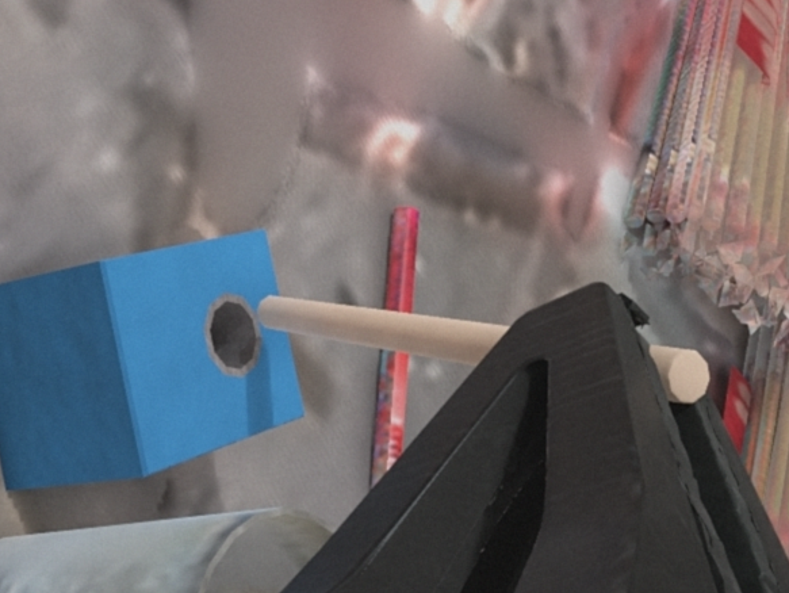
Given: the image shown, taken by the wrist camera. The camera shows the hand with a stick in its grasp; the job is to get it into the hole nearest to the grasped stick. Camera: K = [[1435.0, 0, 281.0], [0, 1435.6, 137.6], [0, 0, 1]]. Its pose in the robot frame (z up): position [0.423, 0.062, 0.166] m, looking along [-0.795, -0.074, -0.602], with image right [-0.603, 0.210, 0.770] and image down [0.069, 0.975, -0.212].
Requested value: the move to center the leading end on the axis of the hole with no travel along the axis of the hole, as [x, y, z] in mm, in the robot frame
[2.9, 2.2, 0.0]
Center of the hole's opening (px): [233, 335]
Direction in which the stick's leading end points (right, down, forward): [-0.42, 0.05, 0.91]
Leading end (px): [270, 312]

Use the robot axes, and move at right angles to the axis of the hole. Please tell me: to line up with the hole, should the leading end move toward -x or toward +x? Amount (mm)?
2.9 mm +x

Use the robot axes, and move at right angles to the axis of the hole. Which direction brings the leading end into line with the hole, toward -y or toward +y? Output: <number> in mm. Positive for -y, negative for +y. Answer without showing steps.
-2.2
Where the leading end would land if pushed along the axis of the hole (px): [243, 317]

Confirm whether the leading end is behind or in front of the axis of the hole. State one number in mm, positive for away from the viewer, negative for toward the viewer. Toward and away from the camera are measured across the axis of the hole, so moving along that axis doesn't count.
2.8

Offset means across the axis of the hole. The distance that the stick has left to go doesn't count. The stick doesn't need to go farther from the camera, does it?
No, it doesn't.

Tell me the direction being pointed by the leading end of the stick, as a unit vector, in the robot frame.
[-0.47, -0.11, -0.88]

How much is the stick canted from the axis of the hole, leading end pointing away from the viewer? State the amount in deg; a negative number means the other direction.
28

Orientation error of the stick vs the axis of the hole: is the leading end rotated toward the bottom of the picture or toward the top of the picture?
Up

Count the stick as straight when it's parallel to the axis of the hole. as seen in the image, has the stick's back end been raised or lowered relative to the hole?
it's been lowered.
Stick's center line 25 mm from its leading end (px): [350, 324]
